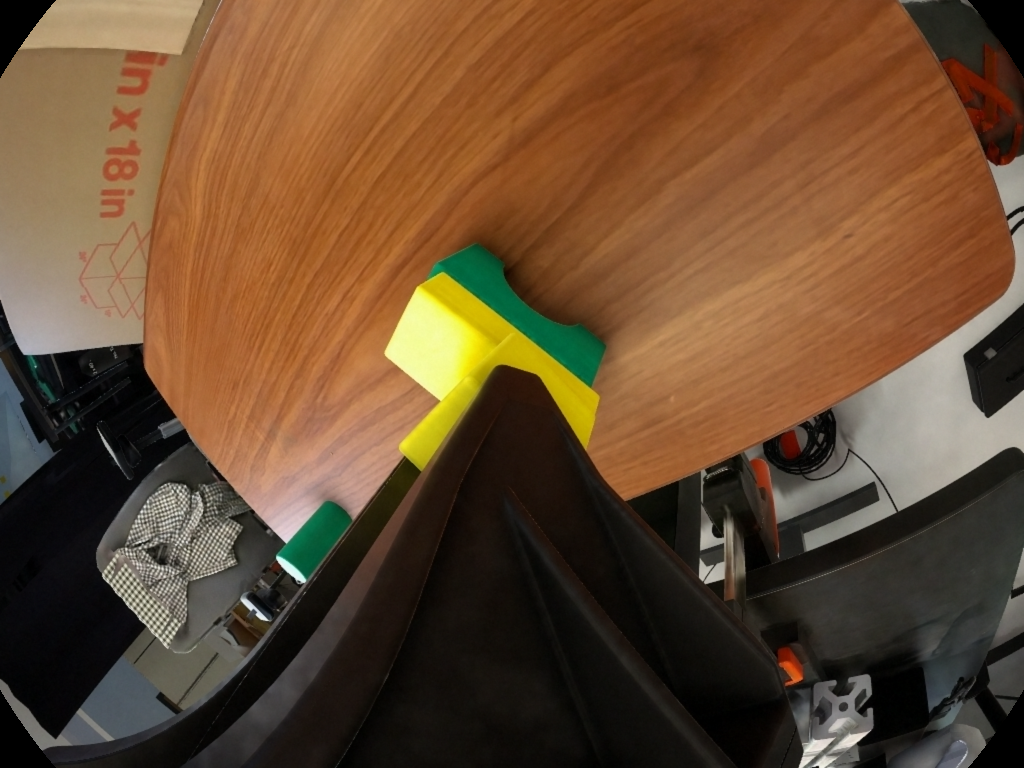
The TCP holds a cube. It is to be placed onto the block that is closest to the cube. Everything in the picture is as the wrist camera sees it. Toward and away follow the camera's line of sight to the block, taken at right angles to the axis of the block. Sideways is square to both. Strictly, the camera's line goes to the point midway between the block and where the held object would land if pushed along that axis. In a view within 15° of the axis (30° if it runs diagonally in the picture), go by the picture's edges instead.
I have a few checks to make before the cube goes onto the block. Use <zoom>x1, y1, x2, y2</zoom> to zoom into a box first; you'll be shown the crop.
<zoom>200, 0, 740, 540</zoom>
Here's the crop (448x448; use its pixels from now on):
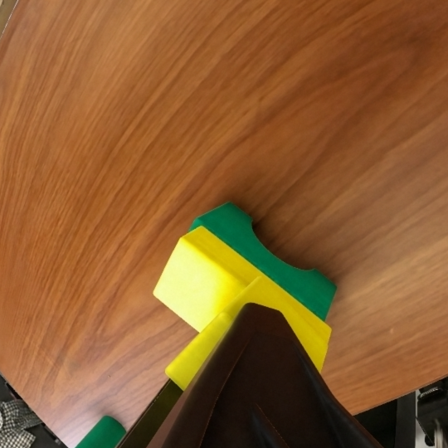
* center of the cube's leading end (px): (265, 335)
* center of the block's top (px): (231, 321)
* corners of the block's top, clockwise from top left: (179, 236), (326, 353), (276, 394), (150, 294)
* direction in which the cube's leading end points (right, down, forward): [0.32, -0.42, 0.85]
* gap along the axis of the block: 3.7 mm
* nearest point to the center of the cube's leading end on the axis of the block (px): (226, 327)
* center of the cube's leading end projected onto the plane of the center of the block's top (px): (269, 329)
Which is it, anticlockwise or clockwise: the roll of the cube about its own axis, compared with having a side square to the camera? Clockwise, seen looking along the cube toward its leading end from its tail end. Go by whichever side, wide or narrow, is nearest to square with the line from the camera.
clockwise
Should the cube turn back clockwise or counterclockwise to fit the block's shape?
counterclockwise
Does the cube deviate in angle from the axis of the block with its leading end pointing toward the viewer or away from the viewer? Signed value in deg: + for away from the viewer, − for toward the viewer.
6
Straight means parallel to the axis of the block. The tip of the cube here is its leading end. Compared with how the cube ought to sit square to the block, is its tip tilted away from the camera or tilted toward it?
Away from the camera
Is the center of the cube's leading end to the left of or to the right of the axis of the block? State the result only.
right
